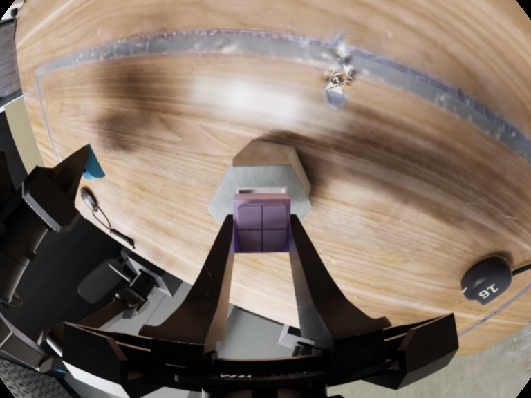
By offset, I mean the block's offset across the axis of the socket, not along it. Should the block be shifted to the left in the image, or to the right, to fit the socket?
It should be shifted to the right.
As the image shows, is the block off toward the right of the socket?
No
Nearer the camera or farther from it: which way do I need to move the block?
Farther from it.
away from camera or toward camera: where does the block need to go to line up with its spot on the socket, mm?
away from camera, 12.1 mm
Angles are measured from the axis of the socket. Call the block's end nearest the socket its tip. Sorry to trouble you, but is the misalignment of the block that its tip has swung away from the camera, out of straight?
Yes
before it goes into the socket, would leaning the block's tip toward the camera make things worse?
no
